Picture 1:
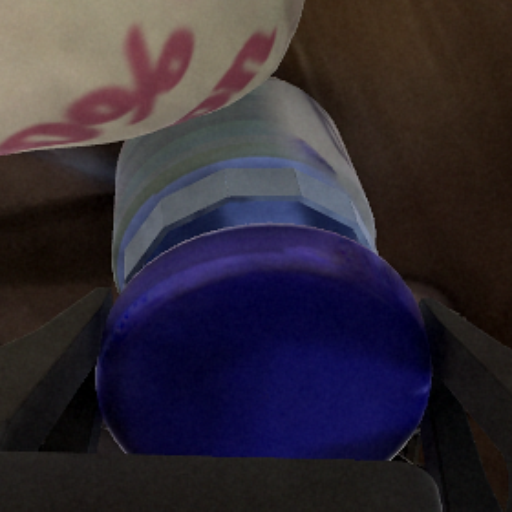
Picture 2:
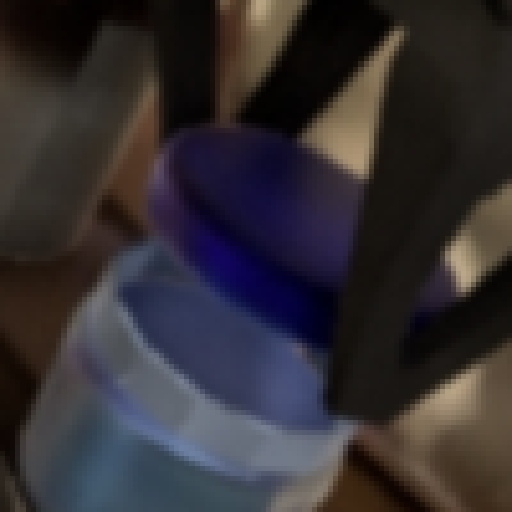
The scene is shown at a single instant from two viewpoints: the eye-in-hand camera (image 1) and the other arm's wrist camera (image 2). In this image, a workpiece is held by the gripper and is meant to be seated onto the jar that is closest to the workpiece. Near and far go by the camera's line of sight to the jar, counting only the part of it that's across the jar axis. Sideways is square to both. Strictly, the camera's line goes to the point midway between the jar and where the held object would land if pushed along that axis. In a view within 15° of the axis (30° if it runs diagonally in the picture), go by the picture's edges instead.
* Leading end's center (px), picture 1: (267, 345)
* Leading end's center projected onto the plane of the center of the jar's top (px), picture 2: (257, 334)
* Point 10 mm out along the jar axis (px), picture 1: (261, 337)
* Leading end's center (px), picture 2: (293, 272)
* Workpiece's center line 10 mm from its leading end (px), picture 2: (313, 229)
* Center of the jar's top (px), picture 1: (255, 303)

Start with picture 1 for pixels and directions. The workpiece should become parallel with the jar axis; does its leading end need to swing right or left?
Left

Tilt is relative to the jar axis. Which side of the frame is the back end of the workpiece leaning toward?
Left
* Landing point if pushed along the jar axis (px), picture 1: (256, 289)
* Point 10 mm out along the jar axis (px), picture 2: (263, 294)
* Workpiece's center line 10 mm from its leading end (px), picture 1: (267, 383)
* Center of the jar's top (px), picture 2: (241, 331)

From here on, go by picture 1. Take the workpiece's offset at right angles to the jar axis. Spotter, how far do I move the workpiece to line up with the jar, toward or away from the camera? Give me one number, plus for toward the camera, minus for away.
-3 mm
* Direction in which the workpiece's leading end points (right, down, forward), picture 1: [-0.04, -0.44, 0.89]

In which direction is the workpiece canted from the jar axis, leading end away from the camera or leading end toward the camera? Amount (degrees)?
Away, 2 degrees

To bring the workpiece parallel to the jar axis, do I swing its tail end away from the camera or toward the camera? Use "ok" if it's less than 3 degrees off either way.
ok

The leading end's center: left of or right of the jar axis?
Right

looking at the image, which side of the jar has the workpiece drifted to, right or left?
right

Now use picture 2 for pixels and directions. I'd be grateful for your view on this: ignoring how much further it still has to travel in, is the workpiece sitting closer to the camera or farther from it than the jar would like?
farther

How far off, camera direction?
2 mm too far from the camera.
